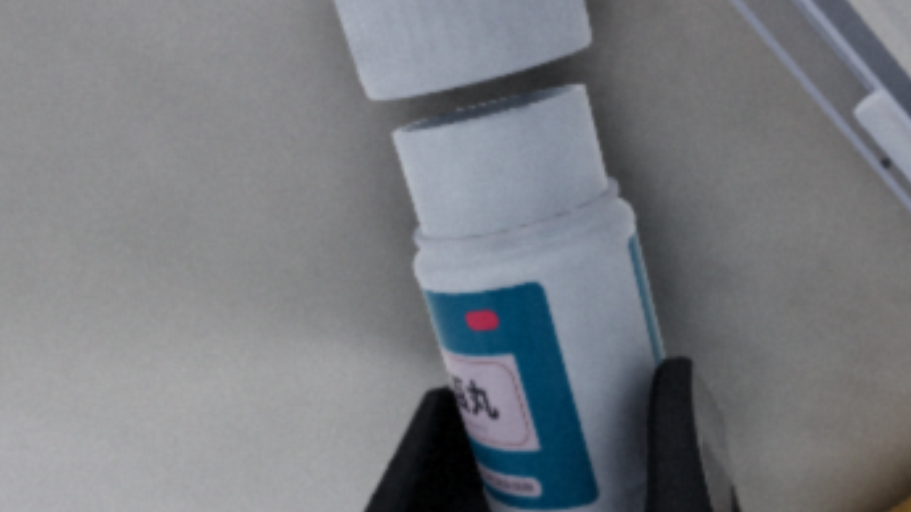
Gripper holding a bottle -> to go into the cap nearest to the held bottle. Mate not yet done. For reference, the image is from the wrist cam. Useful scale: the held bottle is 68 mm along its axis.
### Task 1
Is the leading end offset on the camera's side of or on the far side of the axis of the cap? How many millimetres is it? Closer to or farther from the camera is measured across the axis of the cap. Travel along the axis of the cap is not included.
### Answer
Unclear from this view: somewhere between 13 mm to the camera's side and 5 mm to the far side. A closer look or another angle would help.
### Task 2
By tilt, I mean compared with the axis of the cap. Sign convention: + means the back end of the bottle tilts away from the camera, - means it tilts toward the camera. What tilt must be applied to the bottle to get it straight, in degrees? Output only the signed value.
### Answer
+4
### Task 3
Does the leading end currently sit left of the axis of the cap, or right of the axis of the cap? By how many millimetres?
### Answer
0 mm
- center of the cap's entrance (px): [481, 68]
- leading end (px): [489, 108]
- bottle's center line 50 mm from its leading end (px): [566, 391]
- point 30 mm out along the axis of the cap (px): [531, 244]
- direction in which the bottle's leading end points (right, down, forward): [-0.22, -0.93, -0.29]
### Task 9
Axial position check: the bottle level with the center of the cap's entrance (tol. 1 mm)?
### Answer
no
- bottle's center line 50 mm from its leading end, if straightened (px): [567, 381]
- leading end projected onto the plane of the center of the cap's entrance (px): [478, 69]
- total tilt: 4°
